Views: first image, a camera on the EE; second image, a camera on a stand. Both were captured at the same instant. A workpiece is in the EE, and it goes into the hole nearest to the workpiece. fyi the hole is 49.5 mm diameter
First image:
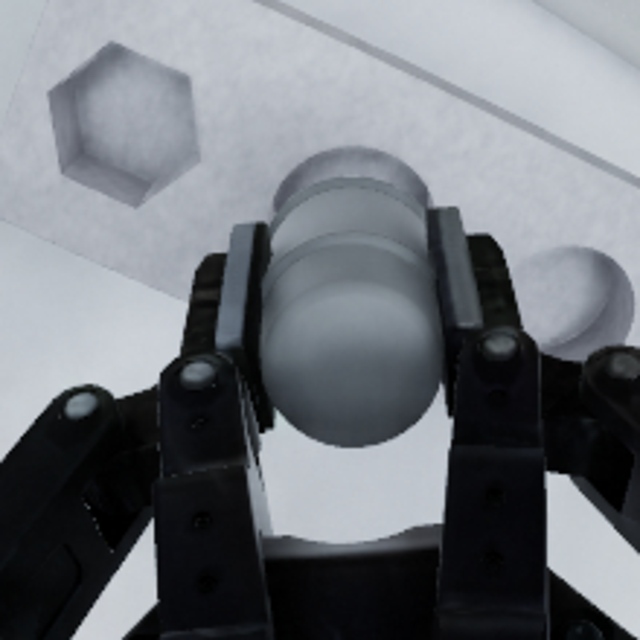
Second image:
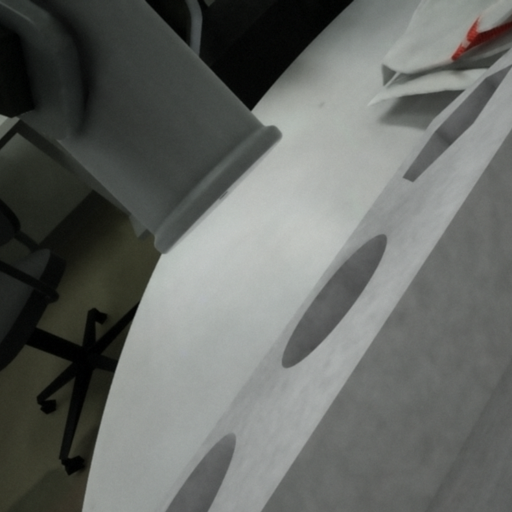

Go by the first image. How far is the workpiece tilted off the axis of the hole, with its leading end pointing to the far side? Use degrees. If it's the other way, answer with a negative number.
11
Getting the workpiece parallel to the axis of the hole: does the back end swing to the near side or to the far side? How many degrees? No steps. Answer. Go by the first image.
far side, 11 degrees
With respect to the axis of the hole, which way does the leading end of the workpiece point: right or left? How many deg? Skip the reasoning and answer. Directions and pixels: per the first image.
0 degrees
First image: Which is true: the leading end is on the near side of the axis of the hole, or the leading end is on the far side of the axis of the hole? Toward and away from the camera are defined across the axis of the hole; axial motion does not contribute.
near side
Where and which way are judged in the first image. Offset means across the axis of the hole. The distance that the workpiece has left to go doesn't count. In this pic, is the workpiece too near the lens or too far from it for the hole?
Too near
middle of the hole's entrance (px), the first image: (352, 228)
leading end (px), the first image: (352, 267)
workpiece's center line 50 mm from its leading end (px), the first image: (353, 328)
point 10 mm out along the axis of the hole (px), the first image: (353, 241)
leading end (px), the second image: (225, 197)
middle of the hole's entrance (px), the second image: (331, 299)
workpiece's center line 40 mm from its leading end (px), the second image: (96, 65)
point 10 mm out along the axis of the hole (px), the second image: (305, 279)
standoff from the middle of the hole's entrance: 41 mm
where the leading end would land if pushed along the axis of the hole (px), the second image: (342, 289)
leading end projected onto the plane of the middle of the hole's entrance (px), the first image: (349, 209)
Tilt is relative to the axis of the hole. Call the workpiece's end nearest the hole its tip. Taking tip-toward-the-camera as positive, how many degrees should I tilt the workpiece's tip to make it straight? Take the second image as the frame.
8 degrees
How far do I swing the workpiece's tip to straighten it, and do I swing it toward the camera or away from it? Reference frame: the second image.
8°, toward the camera
